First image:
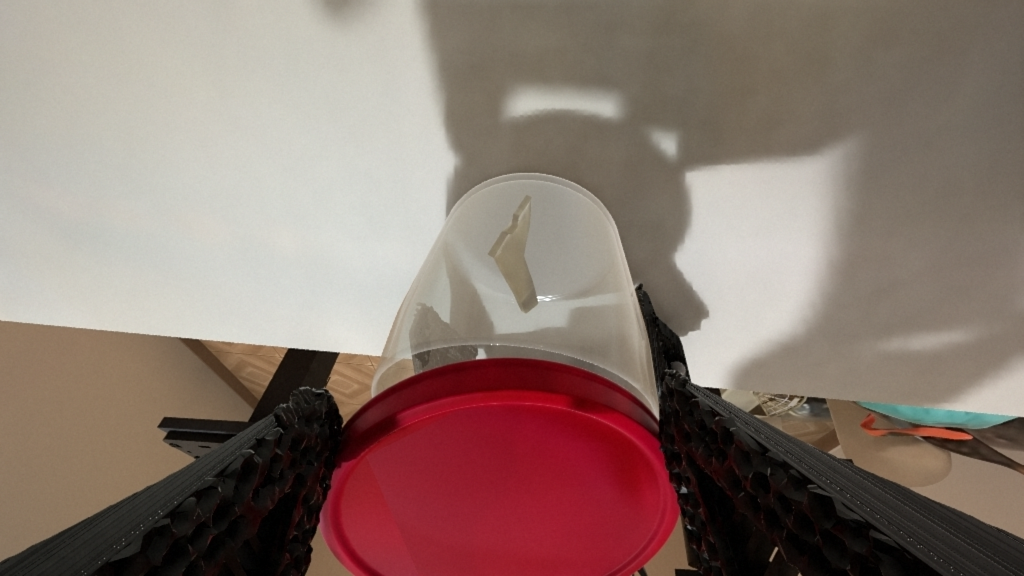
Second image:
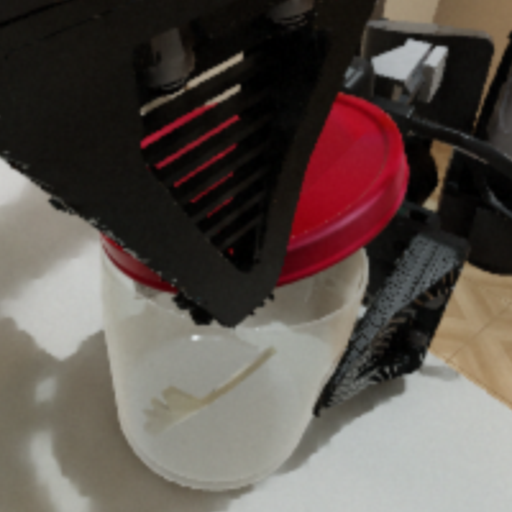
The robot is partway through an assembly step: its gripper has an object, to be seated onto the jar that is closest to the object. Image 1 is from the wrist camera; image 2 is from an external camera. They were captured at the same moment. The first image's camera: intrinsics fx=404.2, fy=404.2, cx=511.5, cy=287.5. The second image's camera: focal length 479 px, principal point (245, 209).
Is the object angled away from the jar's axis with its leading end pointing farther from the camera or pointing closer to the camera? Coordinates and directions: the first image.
Farther
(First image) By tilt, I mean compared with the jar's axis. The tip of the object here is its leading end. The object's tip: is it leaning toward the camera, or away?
away
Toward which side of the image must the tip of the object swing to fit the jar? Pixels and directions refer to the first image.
Right
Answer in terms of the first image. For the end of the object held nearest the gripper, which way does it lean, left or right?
right
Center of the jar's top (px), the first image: (511, 422)
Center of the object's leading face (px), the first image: (502, 492)
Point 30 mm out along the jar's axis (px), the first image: (500, 527)
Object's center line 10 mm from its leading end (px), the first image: (503, 526)
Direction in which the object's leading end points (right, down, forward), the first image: [-0.05, -0.47, 0.88]
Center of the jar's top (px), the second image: (238, 236)
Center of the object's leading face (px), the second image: (247, 183)
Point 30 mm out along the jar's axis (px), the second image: (250, 157)
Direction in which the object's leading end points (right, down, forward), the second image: [0.22, 0.78, 0.58]
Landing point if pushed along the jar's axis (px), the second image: (239, 237)
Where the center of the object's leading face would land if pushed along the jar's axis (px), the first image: (510, 422)
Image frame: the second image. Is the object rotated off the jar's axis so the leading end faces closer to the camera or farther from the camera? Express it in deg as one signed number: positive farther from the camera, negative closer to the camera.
9
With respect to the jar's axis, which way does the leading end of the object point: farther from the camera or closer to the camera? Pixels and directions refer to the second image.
Farther
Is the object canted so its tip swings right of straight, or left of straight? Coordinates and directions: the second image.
Right
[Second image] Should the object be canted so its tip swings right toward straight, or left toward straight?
Left
